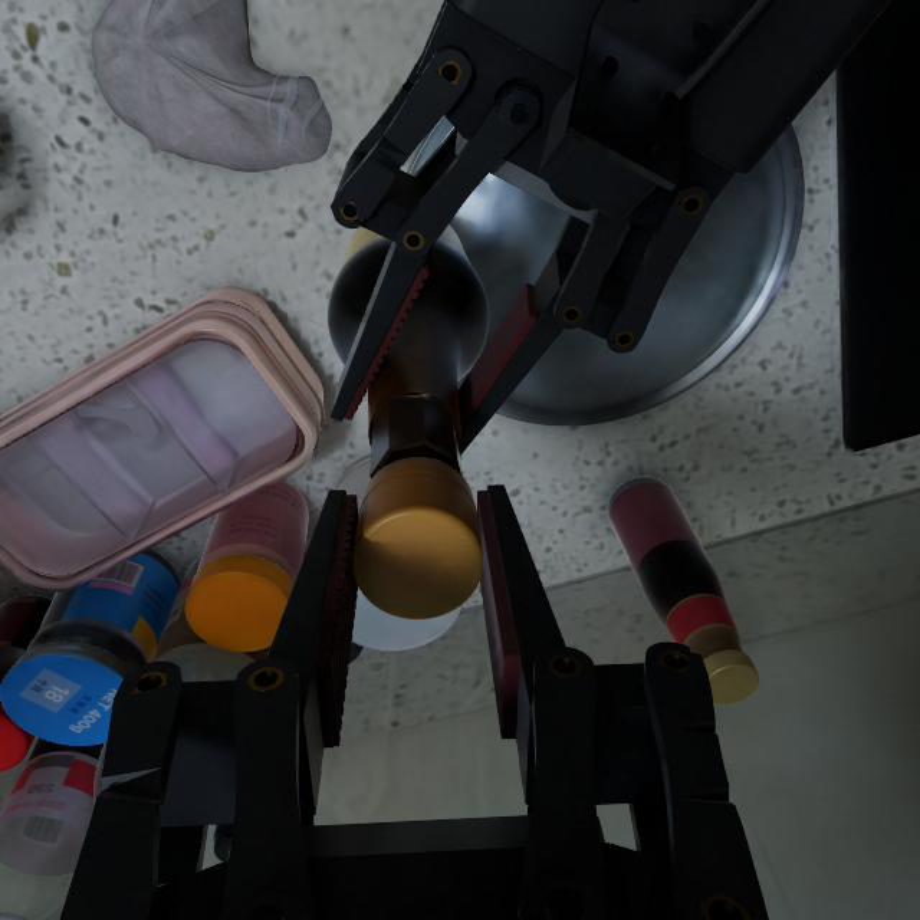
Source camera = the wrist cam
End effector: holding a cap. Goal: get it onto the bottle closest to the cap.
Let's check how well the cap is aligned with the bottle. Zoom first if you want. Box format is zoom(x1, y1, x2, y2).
zoom(300, 390, 530, 620)
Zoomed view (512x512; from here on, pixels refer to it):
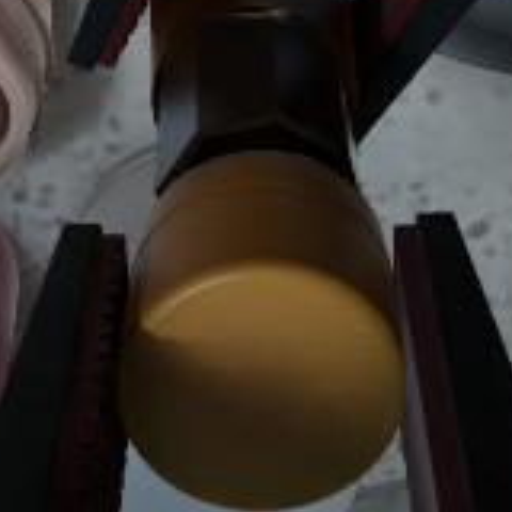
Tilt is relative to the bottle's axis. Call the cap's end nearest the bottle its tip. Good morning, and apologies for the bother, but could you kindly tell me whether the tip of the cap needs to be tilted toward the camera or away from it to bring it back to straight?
Toward
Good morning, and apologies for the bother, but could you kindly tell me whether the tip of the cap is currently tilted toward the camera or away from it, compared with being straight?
Away
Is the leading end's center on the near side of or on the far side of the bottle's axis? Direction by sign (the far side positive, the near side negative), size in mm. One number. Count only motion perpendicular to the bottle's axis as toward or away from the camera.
4.1
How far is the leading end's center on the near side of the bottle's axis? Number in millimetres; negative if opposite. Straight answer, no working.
-4.1
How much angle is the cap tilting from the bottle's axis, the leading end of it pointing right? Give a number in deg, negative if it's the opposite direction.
1.1
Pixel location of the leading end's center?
(261, 263)
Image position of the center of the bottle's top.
(260, 206)
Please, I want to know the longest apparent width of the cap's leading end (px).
251
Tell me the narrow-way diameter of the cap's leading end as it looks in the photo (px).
222
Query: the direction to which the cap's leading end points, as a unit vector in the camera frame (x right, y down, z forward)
[-0.05, -0.41, 0.91]
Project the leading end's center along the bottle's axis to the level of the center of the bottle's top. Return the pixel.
(260, 232)
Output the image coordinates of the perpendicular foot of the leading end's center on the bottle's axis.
(262, 236)
